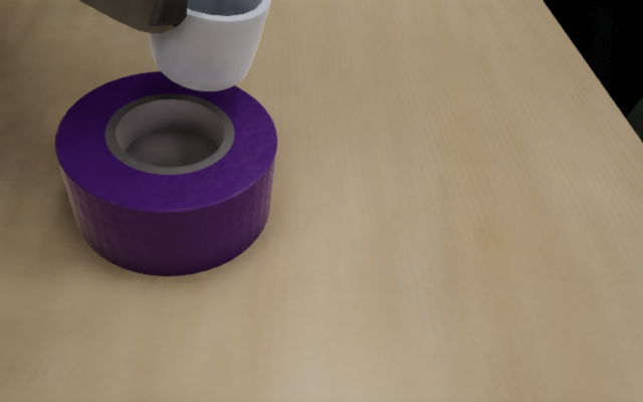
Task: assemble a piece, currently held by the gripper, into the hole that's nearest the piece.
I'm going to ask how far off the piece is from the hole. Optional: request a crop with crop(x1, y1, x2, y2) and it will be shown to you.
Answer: crop(30, 0, 310, 280)
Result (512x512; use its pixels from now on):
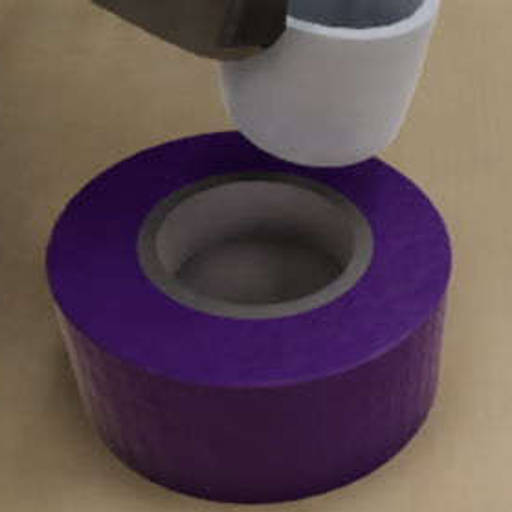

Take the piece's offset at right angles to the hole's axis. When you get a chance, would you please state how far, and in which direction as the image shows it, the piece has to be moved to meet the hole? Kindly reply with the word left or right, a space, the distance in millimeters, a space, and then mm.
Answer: left 9 mm

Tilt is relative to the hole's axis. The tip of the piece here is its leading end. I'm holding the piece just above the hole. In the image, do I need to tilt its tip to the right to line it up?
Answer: Yes

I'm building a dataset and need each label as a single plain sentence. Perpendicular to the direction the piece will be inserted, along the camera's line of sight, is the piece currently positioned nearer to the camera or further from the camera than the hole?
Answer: It is positioned further from the camera.

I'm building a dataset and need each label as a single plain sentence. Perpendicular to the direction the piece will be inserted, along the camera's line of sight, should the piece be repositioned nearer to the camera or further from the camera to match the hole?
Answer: It should be repositioned nearer to the camera.

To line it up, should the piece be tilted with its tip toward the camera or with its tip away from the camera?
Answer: Tilt it 4.9° with its tip toward the camera.

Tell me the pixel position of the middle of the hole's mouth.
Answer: [258, 239]

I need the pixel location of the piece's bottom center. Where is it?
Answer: [313, 114]

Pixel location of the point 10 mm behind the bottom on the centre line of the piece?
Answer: [319, 55]

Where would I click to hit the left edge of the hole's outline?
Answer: [156, 240]

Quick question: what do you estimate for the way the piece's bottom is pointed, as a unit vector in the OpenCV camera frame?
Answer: [-0.26, 0.61, 0.75]

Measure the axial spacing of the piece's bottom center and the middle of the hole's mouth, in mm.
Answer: 16 mm

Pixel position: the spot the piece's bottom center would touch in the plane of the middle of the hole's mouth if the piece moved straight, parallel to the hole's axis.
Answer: [314, 199]

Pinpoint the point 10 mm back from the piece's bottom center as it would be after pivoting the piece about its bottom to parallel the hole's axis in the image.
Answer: [311, 51]

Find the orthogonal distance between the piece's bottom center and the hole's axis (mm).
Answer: 13 mm
